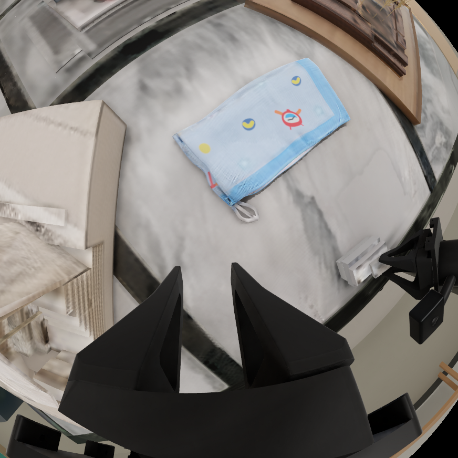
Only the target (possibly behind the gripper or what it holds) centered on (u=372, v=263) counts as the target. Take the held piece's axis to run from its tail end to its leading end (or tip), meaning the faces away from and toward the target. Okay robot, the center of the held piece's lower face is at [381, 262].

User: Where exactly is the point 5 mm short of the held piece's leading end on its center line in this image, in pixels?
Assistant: [382, 263]
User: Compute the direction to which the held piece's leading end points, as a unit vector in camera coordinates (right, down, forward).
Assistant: [0.26, -0.22, 0.94]
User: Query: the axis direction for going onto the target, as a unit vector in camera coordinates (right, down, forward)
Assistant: [0.04, -0.10, 0.99]
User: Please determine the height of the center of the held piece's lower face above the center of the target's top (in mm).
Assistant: 7.1
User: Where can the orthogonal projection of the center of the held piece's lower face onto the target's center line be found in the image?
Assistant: [375, 264]
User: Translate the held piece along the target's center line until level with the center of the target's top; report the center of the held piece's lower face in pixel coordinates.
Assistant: [378, 261]
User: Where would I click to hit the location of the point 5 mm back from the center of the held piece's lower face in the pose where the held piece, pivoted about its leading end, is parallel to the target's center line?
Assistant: [383, 263]
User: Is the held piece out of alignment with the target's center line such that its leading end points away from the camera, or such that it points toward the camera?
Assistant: Away
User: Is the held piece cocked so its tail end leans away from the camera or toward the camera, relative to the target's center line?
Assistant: Toward
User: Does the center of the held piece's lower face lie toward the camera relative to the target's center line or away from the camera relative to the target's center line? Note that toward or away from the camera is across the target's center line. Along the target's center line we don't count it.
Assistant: Away
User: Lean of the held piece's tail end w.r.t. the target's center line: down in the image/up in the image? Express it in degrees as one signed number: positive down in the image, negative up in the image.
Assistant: 10
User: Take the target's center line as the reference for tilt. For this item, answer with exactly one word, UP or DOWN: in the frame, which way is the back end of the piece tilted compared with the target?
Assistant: DOWN
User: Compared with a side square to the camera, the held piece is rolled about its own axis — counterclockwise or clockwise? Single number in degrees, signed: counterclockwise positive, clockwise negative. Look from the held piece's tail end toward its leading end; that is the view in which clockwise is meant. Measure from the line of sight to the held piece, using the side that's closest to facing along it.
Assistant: -29
